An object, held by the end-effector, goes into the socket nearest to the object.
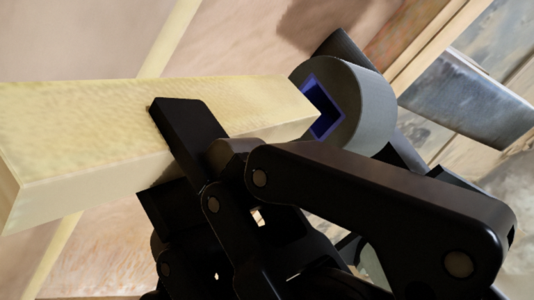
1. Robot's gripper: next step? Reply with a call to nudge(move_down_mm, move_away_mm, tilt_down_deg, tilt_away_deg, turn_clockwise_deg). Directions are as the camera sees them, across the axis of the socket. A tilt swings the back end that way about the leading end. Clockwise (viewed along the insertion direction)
nudge(-1.5, 4.6, -9, 14, 0)

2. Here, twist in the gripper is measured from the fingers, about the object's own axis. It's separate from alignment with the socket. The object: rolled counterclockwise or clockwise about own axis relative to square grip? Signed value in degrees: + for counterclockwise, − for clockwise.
-2
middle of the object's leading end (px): (291, 106)
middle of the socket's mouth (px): (315, 107)
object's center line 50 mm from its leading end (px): (243, 114)
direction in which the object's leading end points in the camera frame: [0.53, -0.18, 0.83]
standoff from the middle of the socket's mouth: 29.2 mm
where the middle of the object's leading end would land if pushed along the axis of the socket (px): (320, 111)
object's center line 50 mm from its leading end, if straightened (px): (227, 94)
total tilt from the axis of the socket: 17°
